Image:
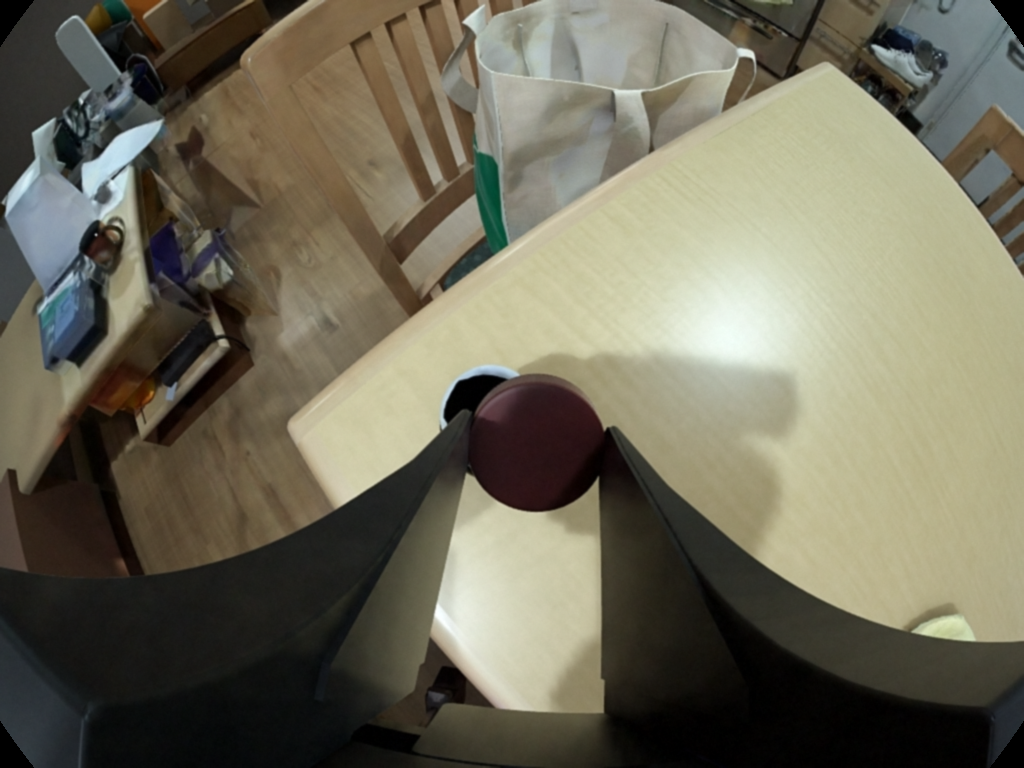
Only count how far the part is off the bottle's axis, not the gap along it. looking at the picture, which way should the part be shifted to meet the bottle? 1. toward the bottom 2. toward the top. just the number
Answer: 2

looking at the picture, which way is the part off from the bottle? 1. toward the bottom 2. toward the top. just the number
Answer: 1

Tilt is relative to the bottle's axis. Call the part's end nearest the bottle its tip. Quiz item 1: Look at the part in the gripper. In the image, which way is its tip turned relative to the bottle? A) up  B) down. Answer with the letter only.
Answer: A

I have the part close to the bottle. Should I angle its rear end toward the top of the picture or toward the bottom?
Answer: Top

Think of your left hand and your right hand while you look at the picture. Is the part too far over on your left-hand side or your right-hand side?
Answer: It's too far over on the right-hand side.
